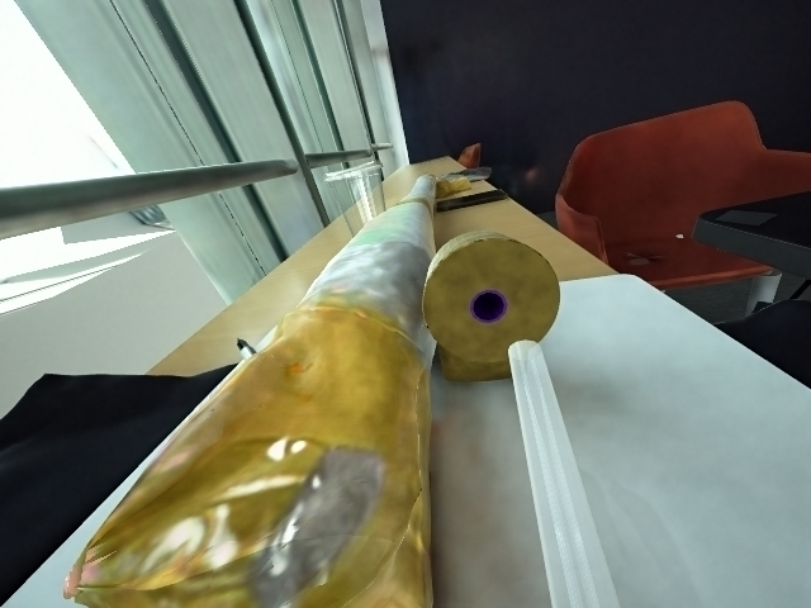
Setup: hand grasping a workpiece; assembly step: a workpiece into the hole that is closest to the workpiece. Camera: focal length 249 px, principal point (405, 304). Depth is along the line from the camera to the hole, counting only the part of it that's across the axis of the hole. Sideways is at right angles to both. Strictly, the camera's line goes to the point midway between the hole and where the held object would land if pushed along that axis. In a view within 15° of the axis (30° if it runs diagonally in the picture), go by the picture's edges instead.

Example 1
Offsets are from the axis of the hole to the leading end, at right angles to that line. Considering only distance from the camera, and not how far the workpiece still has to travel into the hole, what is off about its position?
It is too close to the camera
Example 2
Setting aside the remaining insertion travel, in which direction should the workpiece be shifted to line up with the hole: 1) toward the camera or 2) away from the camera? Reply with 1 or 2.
2
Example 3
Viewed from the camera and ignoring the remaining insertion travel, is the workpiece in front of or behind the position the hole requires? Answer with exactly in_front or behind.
in_front
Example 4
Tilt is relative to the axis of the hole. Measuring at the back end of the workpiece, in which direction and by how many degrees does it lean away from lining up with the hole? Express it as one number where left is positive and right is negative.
+12°
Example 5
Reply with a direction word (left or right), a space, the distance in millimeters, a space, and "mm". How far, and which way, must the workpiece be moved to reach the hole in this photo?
left 3 mm
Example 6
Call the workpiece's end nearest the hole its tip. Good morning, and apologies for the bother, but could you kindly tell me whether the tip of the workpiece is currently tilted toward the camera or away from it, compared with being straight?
Toward
